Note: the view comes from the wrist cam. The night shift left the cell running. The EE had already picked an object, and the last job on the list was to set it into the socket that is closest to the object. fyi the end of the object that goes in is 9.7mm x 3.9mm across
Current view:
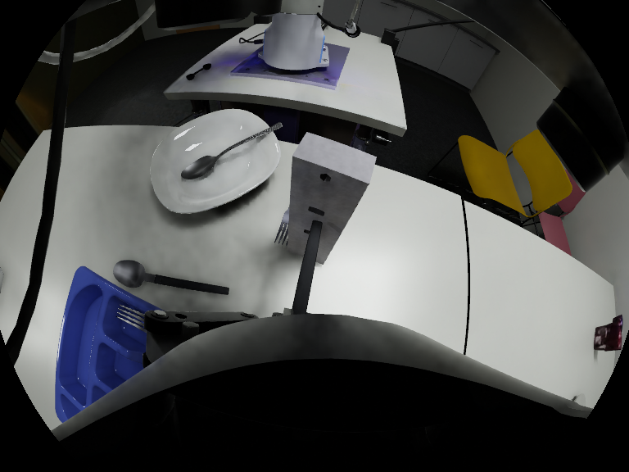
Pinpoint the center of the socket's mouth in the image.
(316, 211)
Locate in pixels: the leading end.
(317, 221)
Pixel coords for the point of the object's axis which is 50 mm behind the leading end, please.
(305, 278)
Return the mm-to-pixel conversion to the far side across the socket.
0.6
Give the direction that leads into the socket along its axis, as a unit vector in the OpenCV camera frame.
[0.33, -0.85, 0.41]
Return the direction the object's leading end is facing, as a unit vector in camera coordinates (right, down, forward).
[0.19, -0.90, 0.39]
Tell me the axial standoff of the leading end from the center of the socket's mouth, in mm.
5 mm
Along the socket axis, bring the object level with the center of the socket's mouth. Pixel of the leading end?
(319, 215)
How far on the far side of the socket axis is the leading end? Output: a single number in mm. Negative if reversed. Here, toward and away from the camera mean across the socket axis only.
5
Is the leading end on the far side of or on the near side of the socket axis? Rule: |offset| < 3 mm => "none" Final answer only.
far side
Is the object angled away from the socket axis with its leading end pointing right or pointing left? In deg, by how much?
left, 9°
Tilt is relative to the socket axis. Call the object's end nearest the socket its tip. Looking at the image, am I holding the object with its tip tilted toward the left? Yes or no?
Yes
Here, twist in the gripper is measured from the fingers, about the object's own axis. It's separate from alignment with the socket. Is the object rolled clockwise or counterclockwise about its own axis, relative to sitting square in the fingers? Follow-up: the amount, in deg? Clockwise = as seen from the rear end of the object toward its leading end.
Can't tell exactly from this view: somewhere between 12° clockwise and 29° counterclockwise. A closer look or another angle would help.
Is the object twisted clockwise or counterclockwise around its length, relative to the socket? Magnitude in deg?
Unclear from this view: probably between 10° clockwise and 30° counterclockwise. I'd look again from closer, or from another side.
